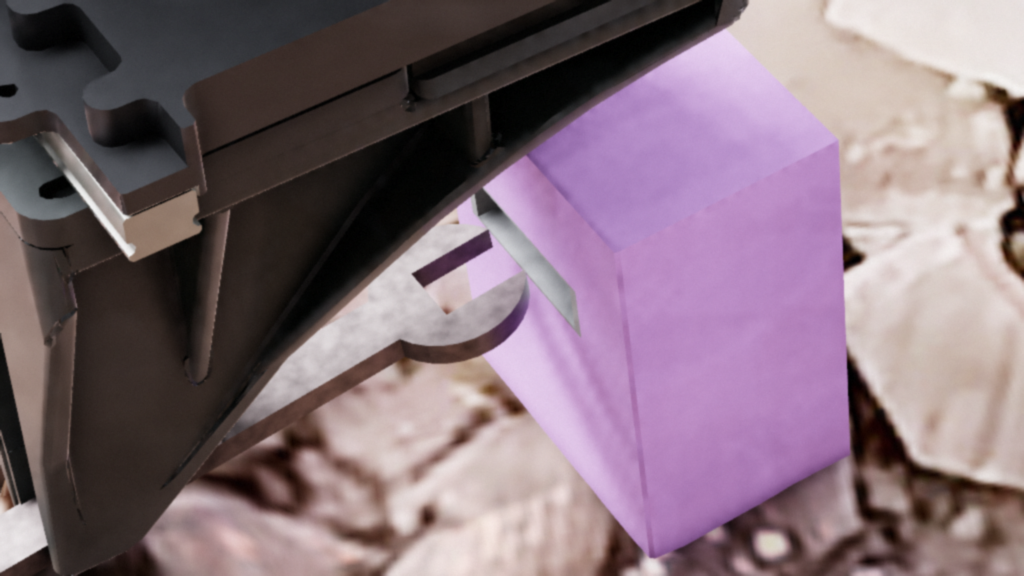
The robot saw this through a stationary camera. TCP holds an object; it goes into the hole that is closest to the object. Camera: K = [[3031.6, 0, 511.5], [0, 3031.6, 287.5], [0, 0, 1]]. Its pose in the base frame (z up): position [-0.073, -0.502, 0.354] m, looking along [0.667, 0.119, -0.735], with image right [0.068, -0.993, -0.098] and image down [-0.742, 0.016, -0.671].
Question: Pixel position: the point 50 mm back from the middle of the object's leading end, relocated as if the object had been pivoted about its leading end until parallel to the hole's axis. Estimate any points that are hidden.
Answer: [202, 412]
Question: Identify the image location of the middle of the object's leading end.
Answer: [508, 257]
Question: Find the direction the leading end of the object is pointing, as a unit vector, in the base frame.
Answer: [0.59, -0.81, 0.06]
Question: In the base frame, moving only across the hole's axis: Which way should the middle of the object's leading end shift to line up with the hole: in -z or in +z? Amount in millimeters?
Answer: -z, 0.1 mm
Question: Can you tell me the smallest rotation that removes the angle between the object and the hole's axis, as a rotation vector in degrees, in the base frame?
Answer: [3, 2, -1]
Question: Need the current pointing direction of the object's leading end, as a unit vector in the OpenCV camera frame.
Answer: [0.84, -0.49, 0.25]
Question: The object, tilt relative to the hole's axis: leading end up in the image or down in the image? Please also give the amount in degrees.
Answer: Up, 3°
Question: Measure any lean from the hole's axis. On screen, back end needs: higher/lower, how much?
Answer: Higher, 3°
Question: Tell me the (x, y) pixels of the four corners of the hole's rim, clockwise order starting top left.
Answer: [471, 175], [569, 287], [574, 328], [478, 216]
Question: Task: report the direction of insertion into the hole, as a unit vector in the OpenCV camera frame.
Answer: [0.86, -0.43, 0.28]
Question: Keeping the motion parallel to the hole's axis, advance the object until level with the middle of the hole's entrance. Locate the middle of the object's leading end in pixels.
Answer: [522, 250]
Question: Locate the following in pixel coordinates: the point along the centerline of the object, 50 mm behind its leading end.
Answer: [211, 431]
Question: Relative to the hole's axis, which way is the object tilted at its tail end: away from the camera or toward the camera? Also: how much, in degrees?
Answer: Away, 2°
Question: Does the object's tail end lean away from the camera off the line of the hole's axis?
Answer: Yes
